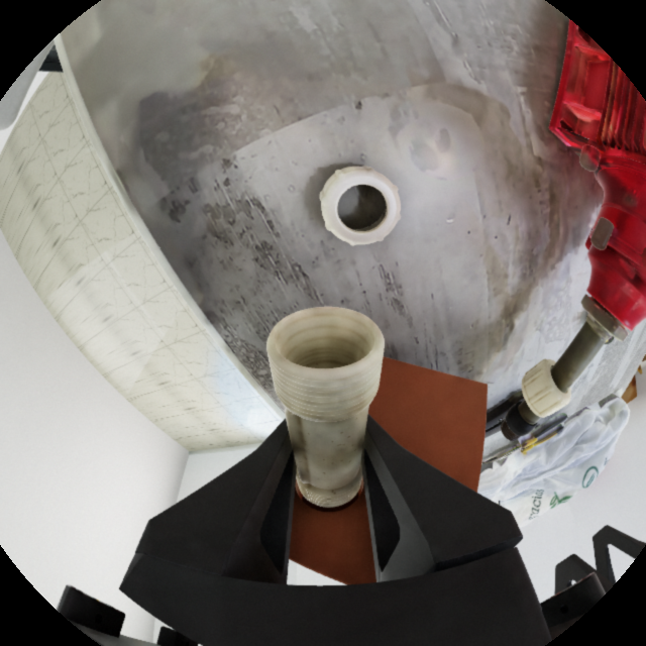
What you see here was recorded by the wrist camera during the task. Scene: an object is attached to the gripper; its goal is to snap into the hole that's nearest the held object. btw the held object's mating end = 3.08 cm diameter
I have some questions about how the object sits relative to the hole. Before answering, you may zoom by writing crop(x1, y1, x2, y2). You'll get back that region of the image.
crop(180, 280, 470, 570)
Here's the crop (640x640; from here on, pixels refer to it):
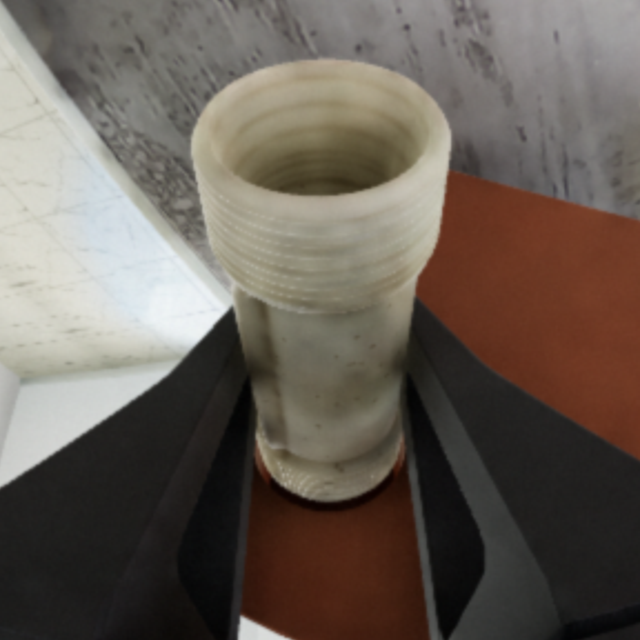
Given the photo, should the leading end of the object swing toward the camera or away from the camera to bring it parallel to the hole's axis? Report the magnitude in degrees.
3 degrees away
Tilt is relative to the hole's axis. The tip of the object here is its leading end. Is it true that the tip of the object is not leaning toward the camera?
No
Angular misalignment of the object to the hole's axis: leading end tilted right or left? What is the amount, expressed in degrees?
1 degree left
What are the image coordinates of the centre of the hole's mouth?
[329, 441]
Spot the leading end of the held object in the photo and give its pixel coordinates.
[329, 440]
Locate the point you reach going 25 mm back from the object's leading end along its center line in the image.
[328, 388]
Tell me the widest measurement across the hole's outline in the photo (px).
152
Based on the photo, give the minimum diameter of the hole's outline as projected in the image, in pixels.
133
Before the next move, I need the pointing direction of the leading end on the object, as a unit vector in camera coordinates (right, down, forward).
[0.03, 0.84, 0.54]
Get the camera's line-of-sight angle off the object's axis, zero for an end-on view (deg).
24
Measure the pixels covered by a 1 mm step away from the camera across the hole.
4.0
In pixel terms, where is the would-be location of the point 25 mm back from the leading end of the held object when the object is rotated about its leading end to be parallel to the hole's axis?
[326, 395]
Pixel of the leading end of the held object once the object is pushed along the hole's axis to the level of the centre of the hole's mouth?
[330, 442]
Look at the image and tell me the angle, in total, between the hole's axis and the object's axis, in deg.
4
